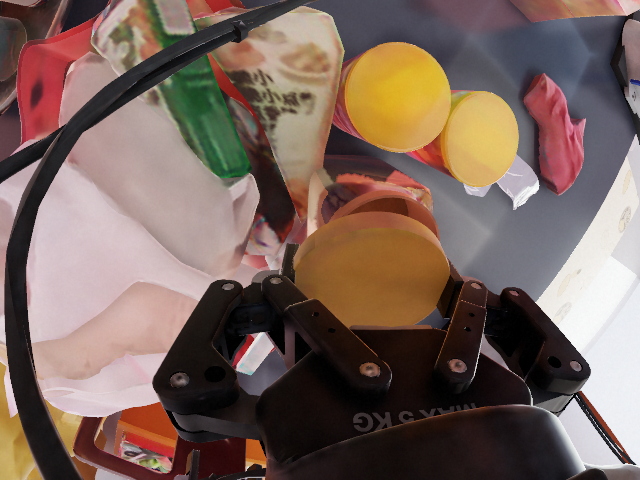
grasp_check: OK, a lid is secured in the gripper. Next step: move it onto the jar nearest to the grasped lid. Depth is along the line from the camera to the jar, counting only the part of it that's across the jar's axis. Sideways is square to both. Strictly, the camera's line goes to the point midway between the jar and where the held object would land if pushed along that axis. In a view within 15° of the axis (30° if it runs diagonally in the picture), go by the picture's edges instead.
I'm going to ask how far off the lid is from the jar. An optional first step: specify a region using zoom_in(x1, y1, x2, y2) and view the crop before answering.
zoom_in(220, 90, 510, 380)
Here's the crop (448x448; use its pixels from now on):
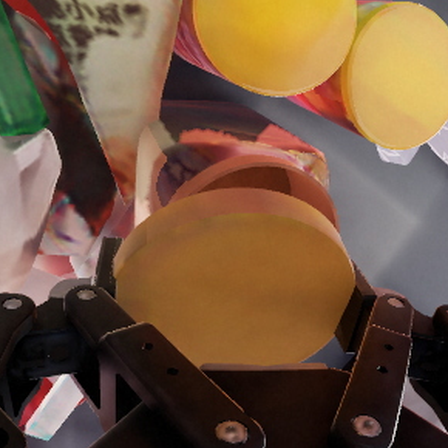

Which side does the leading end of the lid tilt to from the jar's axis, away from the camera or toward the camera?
Toward

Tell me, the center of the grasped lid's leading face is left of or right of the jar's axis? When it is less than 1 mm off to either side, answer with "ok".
Left

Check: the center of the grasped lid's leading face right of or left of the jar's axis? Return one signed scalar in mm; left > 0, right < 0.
13.5

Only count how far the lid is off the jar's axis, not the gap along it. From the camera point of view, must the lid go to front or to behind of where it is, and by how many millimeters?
To behind, 10.2 mm

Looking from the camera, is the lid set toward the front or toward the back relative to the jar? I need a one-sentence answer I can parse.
It is set toward the front.

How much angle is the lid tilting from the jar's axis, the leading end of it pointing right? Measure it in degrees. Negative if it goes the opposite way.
14

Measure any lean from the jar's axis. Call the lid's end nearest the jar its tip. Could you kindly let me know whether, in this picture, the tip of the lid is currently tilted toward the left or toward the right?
The tip is tilted toward the right.
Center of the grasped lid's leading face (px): (230, 289)
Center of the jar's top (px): (254, 254)
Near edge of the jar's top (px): (210, 177)
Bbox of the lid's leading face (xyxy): [110, 187, 346, 360]
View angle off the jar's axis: 36 degrees
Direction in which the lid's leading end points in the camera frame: [0.01, -0.62, 0.78]
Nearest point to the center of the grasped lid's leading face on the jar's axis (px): (276, 289)
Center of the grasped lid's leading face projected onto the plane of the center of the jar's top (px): (212, 253)
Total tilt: 15 degrees
